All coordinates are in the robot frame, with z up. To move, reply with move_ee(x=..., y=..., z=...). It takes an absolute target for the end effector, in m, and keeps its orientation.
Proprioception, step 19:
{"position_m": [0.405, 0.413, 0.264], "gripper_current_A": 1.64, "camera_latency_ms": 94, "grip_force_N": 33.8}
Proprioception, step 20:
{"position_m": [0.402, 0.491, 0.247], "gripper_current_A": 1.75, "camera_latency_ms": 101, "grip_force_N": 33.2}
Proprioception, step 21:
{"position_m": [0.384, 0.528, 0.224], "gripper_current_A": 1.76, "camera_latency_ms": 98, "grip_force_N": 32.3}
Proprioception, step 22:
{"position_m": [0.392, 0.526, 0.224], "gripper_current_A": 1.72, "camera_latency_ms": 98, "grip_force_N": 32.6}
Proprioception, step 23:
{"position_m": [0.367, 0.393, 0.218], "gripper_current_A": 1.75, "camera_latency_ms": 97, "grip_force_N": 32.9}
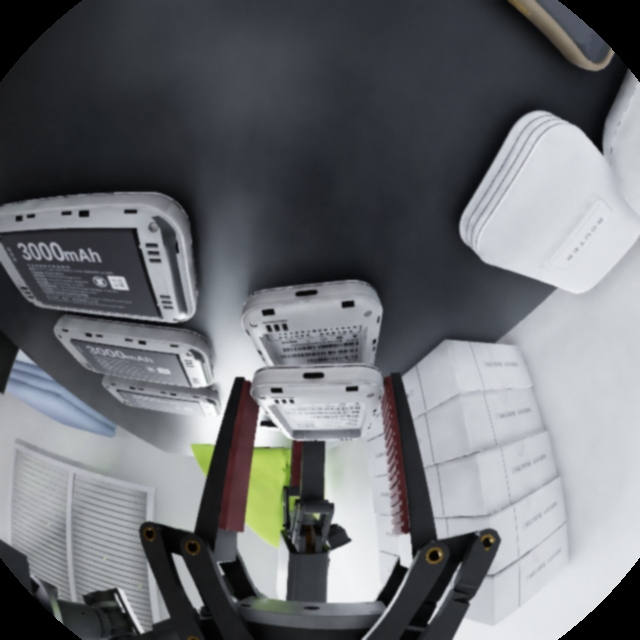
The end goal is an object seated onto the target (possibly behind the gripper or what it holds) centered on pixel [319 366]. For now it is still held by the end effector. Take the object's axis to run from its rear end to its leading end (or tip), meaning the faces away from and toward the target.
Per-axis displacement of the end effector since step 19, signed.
[-0.038, -0.020, -0.046]
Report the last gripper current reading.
1.75 A
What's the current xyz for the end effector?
[0.367, 0.393, 0.218]
